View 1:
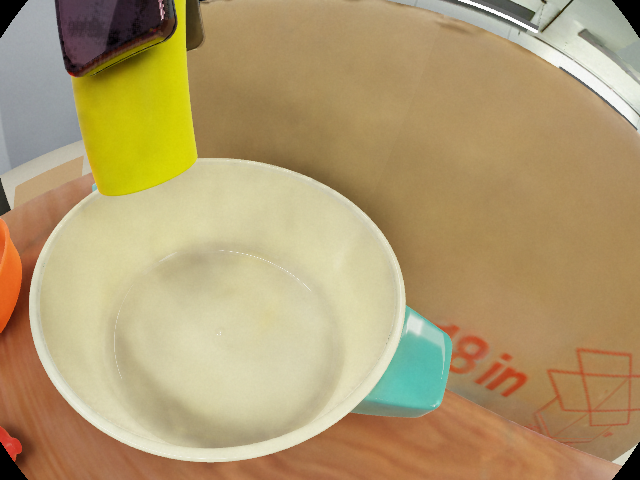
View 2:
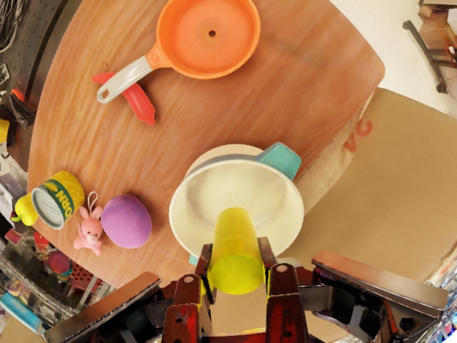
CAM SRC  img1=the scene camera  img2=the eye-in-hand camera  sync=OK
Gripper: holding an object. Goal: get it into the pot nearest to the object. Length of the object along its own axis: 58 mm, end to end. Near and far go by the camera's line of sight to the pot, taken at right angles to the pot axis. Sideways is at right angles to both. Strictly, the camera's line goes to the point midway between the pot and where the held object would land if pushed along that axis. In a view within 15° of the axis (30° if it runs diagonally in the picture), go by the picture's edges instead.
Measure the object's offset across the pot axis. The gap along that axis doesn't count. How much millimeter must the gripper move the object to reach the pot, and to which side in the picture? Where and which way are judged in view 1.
17.9 mm to the right
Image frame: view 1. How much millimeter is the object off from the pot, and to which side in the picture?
17.9 mm to the left
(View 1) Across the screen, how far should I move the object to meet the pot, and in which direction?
17.9 mm to the right
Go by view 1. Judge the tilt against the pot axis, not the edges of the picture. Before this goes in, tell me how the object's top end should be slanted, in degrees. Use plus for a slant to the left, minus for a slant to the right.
-10°
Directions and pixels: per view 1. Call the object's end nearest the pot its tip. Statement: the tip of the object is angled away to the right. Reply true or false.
true
